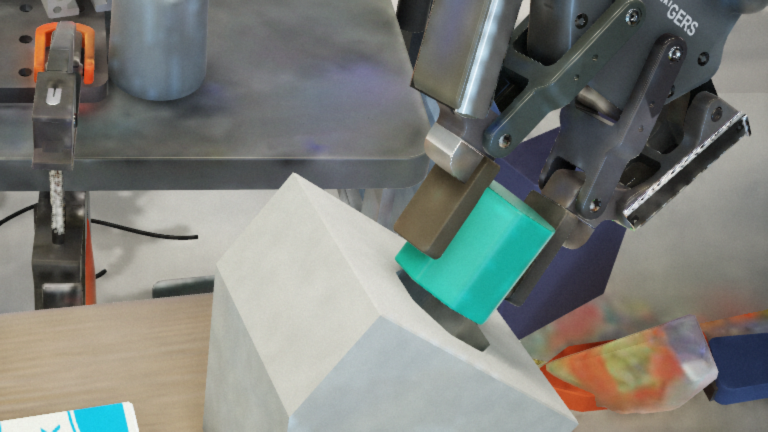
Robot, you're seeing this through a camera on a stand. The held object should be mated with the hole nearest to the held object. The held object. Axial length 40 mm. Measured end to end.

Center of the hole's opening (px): (443, 308)
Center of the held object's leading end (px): (440, 290)
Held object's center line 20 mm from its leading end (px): (475, 244)
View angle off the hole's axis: 77 degrees
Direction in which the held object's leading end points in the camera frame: [-0.59, 0.80, 0.13]
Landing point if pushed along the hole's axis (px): (433, 298)
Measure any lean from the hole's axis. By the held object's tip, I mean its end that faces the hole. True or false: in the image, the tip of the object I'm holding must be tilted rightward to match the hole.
False
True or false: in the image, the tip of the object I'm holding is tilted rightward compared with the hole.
True
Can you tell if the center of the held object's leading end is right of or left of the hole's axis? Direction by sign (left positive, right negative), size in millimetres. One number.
5.0
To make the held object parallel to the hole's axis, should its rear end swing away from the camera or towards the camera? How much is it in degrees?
4 degrees towards
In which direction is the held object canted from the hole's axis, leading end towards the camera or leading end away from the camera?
Towards
